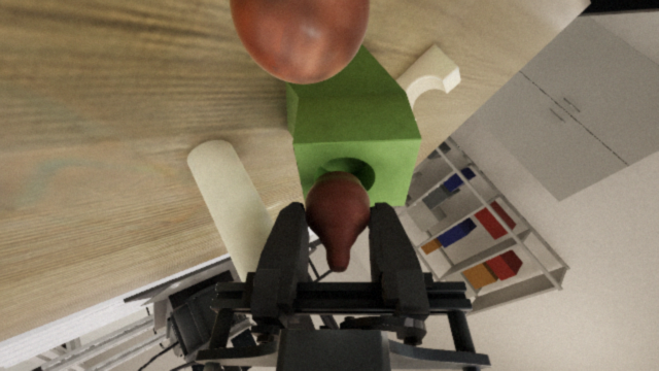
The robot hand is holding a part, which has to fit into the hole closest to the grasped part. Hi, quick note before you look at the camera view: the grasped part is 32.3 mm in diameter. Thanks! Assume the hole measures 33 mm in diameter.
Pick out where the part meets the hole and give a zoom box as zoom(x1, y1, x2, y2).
zoom(250, 110, 440, 300)
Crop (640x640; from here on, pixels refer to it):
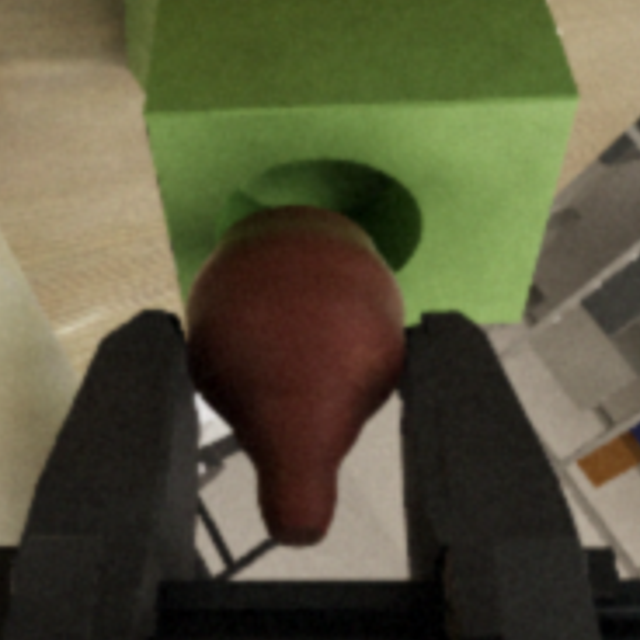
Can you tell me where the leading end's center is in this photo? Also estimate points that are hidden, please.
(294, 262)
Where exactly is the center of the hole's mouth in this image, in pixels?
(318, 234)
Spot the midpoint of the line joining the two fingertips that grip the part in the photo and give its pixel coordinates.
(296, 342)
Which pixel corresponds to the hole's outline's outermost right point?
(422, 230)
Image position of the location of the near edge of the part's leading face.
(291, 203)
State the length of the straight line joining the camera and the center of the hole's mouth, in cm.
14.4 cm
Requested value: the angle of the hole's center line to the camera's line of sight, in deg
48
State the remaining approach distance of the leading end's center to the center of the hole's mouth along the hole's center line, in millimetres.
5 mm
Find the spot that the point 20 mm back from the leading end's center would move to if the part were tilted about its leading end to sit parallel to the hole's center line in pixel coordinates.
(296, 370)
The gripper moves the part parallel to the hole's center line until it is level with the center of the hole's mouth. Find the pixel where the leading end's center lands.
(293, 236)
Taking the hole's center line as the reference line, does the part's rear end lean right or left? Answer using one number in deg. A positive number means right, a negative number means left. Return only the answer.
0
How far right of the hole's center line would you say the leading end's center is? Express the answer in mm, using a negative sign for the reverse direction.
-4
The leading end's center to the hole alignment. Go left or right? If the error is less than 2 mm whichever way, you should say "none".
right
